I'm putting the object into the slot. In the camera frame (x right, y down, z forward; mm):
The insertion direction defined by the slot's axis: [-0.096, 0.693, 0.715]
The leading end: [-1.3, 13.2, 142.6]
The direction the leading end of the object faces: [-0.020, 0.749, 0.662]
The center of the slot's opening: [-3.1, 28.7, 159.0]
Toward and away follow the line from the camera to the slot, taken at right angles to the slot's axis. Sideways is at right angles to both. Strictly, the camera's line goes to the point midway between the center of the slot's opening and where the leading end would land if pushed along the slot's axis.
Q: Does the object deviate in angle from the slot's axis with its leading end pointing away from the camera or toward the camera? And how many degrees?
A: Toward, 4°

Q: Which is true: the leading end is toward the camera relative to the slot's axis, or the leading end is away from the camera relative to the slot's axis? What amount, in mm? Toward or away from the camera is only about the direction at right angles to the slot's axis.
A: Toward, 0.3 mm

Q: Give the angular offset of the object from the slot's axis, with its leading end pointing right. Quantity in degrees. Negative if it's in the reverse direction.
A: +5
